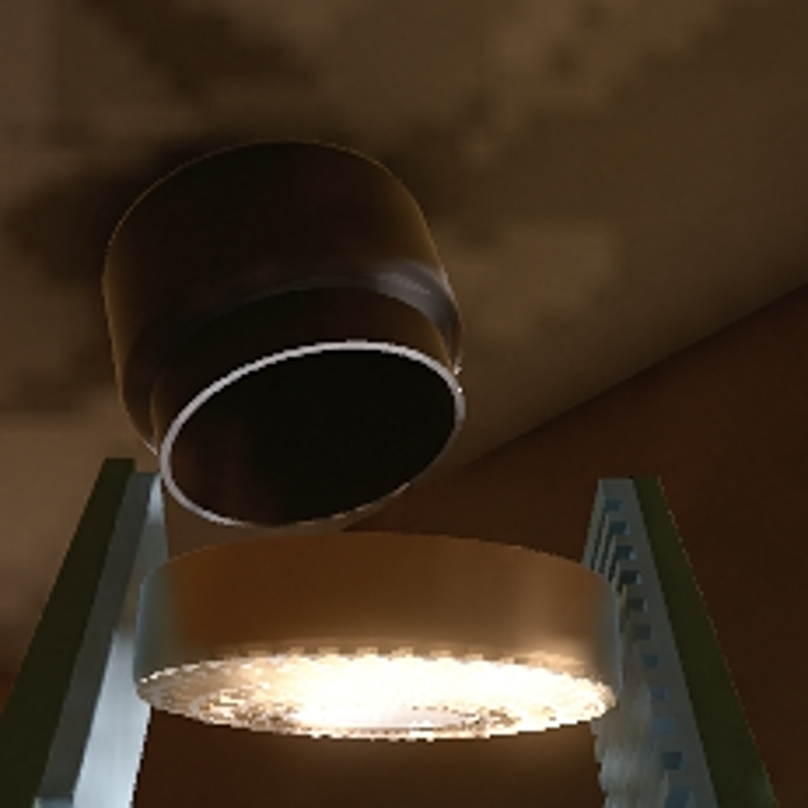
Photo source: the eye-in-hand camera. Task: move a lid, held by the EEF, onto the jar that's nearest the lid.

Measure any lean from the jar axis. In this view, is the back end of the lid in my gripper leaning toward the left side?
Yes
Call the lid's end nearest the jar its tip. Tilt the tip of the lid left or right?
Left
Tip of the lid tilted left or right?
Right
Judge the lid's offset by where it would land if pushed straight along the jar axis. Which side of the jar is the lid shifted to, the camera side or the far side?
The camera side, 20.8 mm.
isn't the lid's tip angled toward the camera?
yes
